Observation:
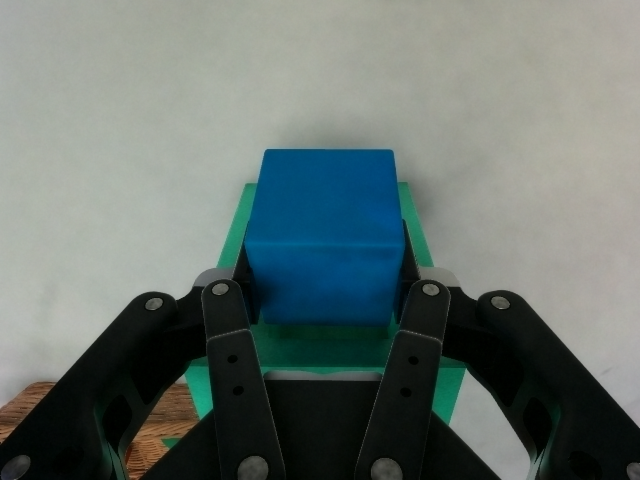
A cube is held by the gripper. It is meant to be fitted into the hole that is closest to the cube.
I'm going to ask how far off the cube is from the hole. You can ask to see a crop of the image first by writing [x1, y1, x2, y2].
[220, 140, 490, 410]
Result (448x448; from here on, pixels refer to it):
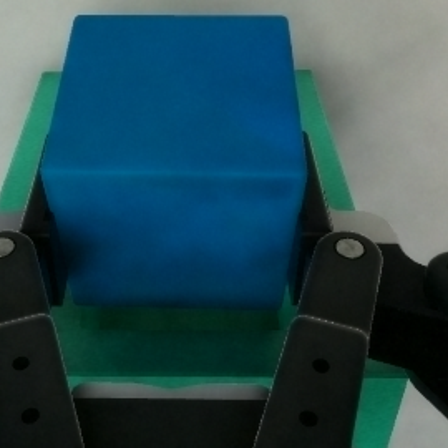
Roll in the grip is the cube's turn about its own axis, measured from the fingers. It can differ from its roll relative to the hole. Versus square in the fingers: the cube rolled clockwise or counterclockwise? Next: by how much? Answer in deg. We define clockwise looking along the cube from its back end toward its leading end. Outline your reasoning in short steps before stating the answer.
Across its leading end, its midline runs from (85, 225) to (275, 228)
Square in the fingers, that would run from (84, 227) to (275, 227)
So it's rolled about 1° clockwise
Final answer: 1° clockwise
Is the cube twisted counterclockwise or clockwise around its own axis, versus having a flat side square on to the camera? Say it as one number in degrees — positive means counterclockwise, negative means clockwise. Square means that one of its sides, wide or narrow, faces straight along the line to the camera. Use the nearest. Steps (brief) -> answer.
Across its leading end, its midline runs from (85, 225) to (275, 228)
Square to the camera, that would run from (84, 228) to (275, 225)
So it's rolled about 3° clockwise
Final answer: -3
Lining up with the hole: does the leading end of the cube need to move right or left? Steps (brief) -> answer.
Leading end at (179, 227), hole at (188, 253)
Gap along the axis ≈ 9.3 mm
Pushed straight in, it lands at (180, 253)
Its miss has a component of 8.8 px left
Scale that way ≈ 3.72 px/mm
Offset = 8.8 / 3.72 = 2.4 mm
Final answer: right
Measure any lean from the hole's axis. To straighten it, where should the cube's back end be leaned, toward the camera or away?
It should be leaned away from the camera.
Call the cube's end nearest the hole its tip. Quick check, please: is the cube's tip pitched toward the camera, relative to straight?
No
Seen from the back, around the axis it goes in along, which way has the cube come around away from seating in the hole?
Clockwise
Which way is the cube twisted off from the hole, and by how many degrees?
Clockwise, 2°
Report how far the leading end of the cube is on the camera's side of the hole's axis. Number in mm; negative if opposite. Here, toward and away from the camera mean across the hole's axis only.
0.0
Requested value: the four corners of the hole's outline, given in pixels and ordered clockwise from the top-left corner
(100, 192), (276, 192), (301, 330), (78, 329)
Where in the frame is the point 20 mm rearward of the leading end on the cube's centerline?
(178, 176)
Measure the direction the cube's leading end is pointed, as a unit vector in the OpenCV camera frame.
[0.03, 0.67, 0.74]
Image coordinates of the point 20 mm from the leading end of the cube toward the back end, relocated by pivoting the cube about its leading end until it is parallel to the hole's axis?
(179, 165)
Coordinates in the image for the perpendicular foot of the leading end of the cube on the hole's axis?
(188, 227)
